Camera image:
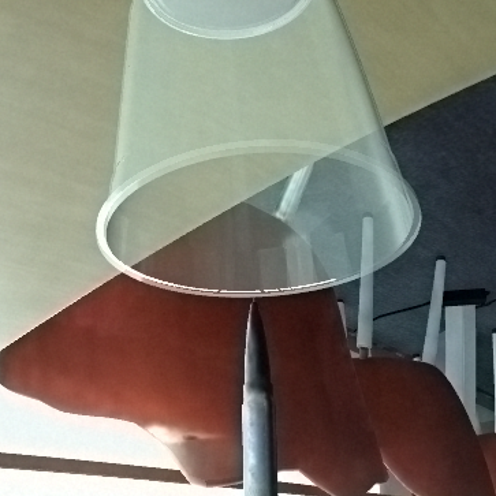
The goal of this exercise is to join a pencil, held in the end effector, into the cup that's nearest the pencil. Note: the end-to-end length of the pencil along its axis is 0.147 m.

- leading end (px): (254, 298)
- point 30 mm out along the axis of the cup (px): (270, 329)
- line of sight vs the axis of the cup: 62°
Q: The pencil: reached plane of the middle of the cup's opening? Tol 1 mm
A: no
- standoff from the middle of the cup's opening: 22.9 mm
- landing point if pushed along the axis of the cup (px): (246, 226)
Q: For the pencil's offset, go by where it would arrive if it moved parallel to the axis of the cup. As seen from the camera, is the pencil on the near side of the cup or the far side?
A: near
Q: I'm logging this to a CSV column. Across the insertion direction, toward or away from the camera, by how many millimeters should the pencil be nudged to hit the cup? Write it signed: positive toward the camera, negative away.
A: -6.2
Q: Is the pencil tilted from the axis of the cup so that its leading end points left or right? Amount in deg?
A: right, 2°
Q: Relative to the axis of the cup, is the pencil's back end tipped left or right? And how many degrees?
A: left, 2°
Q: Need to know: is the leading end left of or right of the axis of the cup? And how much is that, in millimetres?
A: left, 3.7 mm
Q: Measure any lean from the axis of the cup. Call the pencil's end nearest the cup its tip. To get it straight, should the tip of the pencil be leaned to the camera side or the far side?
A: Lean it 2° to the camera side.
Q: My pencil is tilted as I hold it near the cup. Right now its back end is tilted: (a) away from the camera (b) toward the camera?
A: b
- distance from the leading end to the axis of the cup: 7.2 mm
